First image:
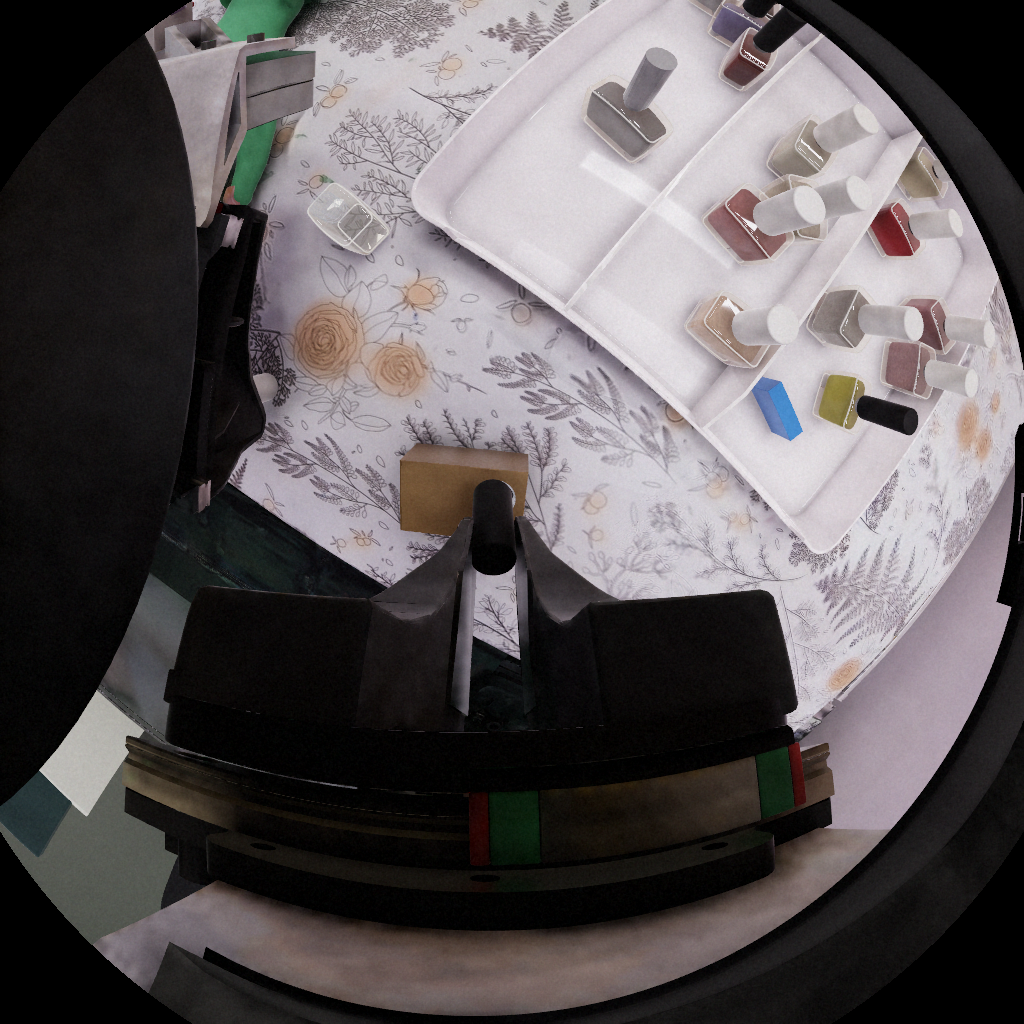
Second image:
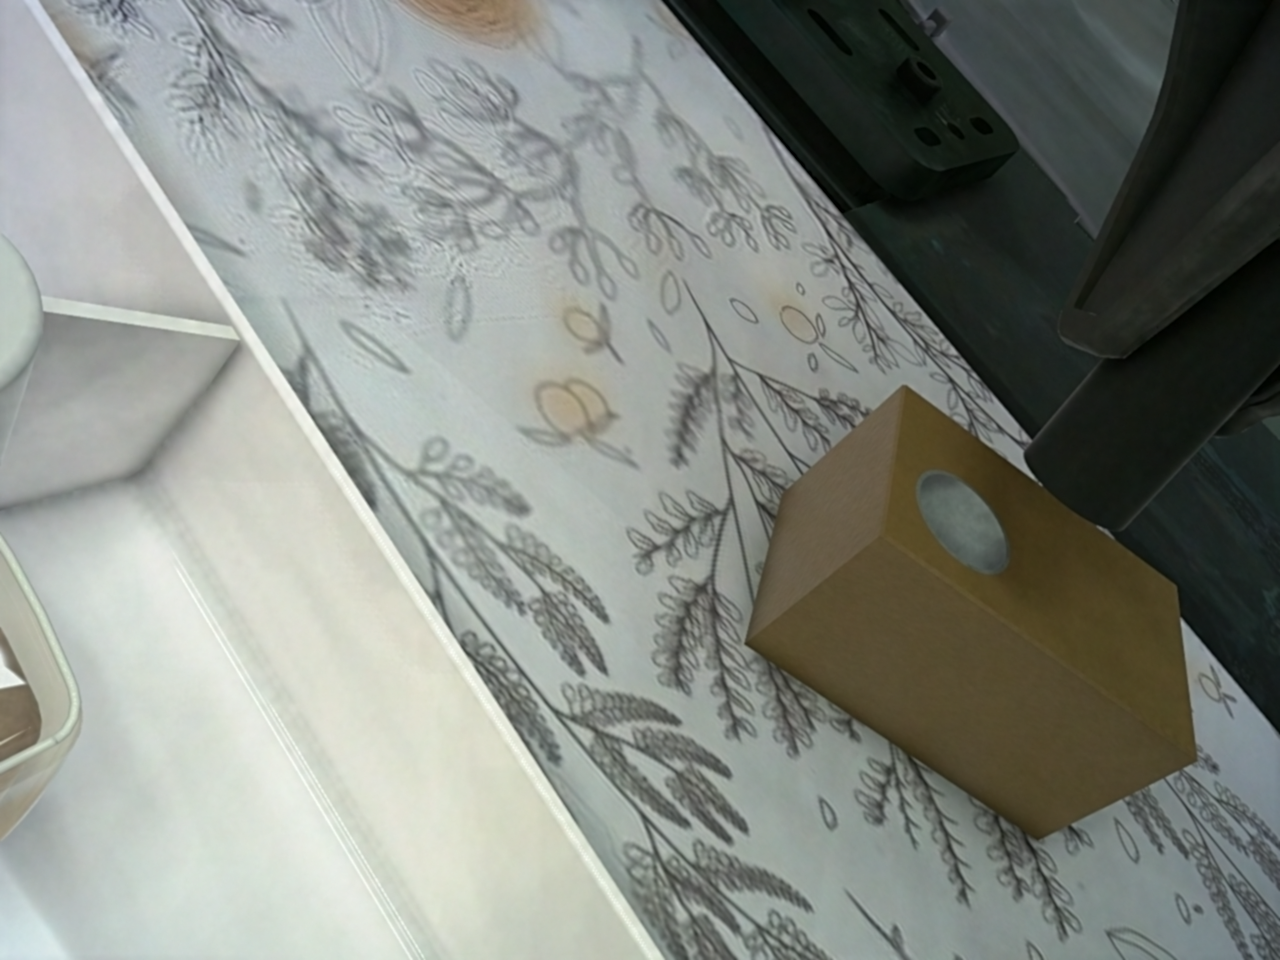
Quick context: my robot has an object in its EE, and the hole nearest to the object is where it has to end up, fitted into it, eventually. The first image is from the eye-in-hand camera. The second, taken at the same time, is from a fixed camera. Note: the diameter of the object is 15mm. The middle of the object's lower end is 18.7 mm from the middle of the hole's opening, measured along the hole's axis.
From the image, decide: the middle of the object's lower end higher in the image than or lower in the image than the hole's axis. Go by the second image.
Lower
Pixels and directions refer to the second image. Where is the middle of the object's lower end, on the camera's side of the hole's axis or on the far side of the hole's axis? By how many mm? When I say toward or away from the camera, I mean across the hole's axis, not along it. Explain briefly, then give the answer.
The second image: leading end at (1072, 489), hole at (963, 520)
The first image: leading end at (492, 495), hole at (496, 498)
Let g be the gap along the axis, d the offset away from the second image's camera, and s the offset downward in the second image
s ≈ 5.1 mm
In the second image it looks 12.6 mm out along the axis: 0.87 g + 0.49 d - 0.01 s = 12.6
In the first image it looks -1.1 mm out along the axis: 0.38 g + 0.84 d - 0.38 s = -1.1
Solving: g = 18.8 mm, d = -7.5 mm
Final answer: 7.5 mm to the camera's side
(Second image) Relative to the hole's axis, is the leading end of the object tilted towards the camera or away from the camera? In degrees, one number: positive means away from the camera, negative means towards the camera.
-9
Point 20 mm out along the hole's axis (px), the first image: (492, 517)
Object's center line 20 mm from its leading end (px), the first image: (492, 527)
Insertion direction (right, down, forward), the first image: [0.03, -0.40, 0.91]
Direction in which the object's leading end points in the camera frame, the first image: [-0.04, -0.61, 0.79]
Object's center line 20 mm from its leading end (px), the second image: (1187, 362)
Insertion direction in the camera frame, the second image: [-0.53, 0.56, 0.64]
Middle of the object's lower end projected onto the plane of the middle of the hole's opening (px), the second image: (965, 567)
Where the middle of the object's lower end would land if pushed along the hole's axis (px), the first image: (495, 479)
